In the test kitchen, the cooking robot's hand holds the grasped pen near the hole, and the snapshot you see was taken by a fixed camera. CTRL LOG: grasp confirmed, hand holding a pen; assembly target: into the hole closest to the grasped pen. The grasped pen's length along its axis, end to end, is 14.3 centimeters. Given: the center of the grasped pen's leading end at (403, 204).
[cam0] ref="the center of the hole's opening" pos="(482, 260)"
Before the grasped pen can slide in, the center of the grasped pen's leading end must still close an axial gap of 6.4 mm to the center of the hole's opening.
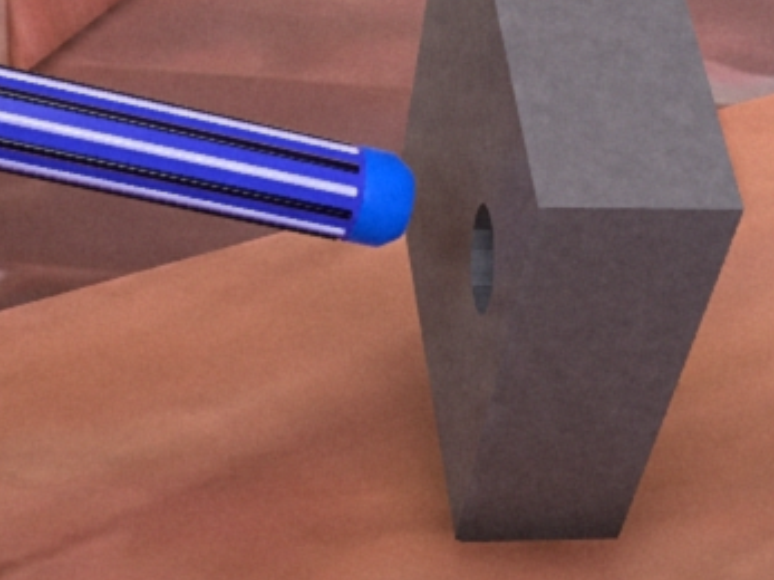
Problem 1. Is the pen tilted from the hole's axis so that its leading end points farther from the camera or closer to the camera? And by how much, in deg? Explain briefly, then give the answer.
If it were straight, the pen would be seen about 80° from end-on
It's seen about 73° from end-on
Its tail end leans 80 - 73 = 7° closer to the camera, so its leading end points farther from the camera
Answer: Farther, 7°
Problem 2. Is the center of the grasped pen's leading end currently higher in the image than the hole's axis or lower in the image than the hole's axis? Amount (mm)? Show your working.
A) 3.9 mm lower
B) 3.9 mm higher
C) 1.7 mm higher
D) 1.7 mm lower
Leading end at (403, 204), hole at (482, 260)
Gap along the axis ≈ 6.4 mm
Pushed straight in, it lands at (487, 205)
Its miss has a component of 54.9 px up in the image
Scale that way ≈ 13.95 px/mm
Offset = 54.9 / 13.95 = 3.9 mm
Answer: B
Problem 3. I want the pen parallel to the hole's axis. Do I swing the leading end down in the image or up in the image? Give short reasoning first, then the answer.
Leading end at (403, 204)
20 mm back along its center line: (135, 147)
If it were straight, that would be at (129, 201)
The difference has a component of 53.6 px up in the image
At about 14.91 px/mm, that's 53.6 / 14.91 = 3.6 mm
Its tail end leans asin(3.6 / 20) = 10° that way, so its leading end points down in the image
Answer: Up
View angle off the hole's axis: 78°
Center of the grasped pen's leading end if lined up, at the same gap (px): (399, 259)
